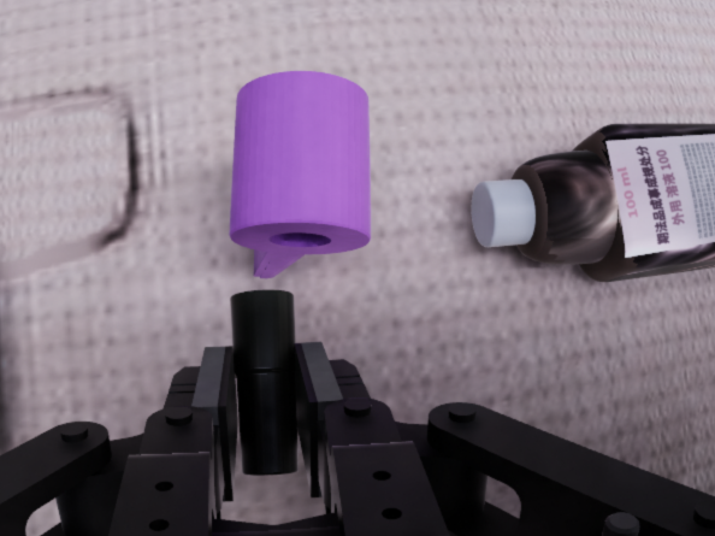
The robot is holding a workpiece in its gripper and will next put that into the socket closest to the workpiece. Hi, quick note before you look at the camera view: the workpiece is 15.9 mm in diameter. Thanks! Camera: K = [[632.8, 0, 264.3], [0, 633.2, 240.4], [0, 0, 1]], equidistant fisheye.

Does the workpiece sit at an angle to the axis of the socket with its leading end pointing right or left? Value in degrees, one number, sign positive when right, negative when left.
-4.9
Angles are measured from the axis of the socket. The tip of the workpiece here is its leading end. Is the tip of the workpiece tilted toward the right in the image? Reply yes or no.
no
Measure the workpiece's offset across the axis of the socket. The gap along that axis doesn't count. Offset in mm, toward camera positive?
7 mm
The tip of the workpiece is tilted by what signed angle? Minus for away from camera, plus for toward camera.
-3.1°
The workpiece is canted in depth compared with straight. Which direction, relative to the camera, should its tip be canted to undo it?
Toward the camera
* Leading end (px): x=261, y=295
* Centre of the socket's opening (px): x=300, y=240
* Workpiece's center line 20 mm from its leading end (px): x=265, y=376
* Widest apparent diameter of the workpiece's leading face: 64 px
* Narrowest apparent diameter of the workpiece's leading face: 12 px
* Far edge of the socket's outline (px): x=299, y=247
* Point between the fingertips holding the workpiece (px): x=265, y=392
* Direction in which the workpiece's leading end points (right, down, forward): [-0.05, -0.96, 0.28]
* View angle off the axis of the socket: 76.9 deg
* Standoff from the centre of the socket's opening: 16 mm
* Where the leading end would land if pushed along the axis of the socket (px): x=264, y=232
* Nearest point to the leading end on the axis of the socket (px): x=298, y=300
